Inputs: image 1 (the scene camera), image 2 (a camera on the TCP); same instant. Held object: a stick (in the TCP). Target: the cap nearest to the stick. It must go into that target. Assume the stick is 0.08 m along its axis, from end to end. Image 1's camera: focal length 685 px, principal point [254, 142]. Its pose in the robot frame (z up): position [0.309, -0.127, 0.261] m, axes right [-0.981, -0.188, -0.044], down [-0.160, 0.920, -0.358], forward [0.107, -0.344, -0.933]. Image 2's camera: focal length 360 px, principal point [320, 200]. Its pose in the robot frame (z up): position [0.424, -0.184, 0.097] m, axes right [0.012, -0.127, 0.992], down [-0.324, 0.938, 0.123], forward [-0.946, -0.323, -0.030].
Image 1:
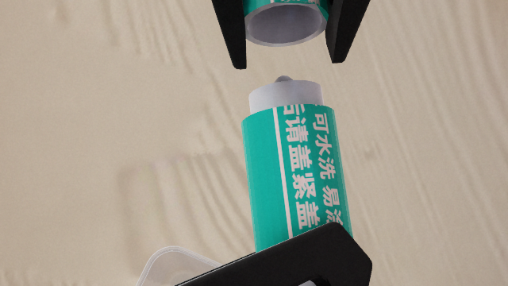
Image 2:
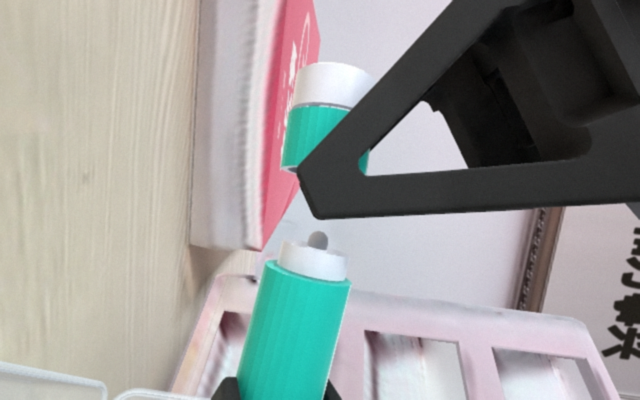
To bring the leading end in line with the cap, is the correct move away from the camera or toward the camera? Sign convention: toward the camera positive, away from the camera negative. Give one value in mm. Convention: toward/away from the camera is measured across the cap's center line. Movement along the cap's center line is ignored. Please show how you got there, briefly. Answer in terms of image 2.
Image 2: leading end at [320, 231], cap at [323, 174]
Image 1: leading end at [282, 76], cap at [284, 24]
Let g be the gap along the axis, d the offset away from image 2's camera, and s the offset to the right in image 2
s ≈ 1.5 mm
In image 2 it looks 16.2 mm out along the axis: 0.99 g + 0.13 d = 16.2
In image 1 it looks -2.1 mm across the axis (right is positive): 1.0 d + 0.08 s = -2.1
Solving: g = 16.7 mm, d = -2.2 mm
Final answer: -2.2
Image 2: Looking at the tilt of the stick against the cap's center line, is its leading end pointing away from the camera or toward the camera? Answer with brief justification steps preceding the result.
Leading end at [320, 231]
30 mm back along its center line: [294, 334]
If it were straight, that would be at [305, 337]
The difference has a component of 1.0 px away from the camera
At about 1.15 px/mm, that's 1.0 / 1.15 = 0.9 mm
Its rear end leans asin(0.9 / 30) = 2° that way, so its leading end points toward the camera
Final answer: Toward
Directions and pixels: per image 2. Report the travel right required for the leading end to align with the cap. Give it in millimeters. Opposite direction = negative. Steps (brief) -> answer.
Leading end at [320, 231], cap at [323, 174]
Gap along the axis ≈ 16.6 mm
Pushed straight in, it lands at [328, 173]
Its miss has a component of 5.3 px right
Scale that way ≈ 3.44 px/mm
Offset = 5.3 / 3.44 = 1.5 mm
Final answer: -1.5
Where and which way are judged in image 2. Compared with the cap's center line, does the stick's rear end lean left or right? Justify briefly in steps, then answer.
Leading end at [320, 231]
30 mm back along its center line: [294, 334]
If it were straight, that would be at [305, 337]
The difference has a component of 11.5 px left
At about 3.55 px/mm, that's 11.5 / 3.55 = 3.2 mm
Its rear end leans asin(3.2 / 30) = 6° that way, so its leading end points right
Final answer: Left
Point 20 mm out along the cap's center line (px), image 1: [292, 89]
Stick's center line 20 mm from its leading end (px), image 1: [292, 147]
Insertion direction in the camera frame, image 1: [-0.08, -0.93, 0.35]
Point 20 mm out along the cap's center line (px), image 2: [313, 241]
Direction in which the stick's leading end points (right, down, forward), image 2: [0.25, -0.97, 0.03]
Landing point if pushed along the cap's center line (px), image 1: [277, 22]
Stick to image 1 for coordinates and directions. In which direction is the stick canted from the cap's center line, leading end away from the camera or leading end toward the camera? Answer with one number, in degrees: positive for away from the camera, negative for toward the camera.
-6
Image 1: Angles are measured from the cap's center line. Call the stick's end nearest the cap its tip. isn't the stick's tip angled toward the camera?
yes
